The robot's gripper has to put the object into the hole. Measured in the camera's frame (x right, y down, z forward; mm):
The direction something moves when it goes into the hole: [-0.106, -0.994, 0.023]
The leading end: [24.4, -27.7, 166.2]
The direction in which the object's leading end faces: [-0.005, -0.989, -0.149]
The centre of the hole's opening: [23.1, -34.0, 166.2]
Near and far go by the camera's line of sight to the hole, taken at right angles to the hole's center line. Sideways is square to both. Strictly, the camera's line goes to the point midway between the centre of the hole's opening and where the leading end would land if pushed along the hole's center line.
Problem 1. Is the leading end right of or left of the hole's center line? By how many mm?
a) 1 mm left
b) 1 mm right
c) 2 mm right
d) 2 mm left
b

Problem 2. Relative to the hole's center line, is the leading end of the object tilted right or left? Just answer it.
right

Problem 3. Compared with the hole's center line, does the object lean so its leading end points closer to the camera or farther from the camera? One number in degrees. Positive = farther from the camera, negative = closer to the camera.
-9
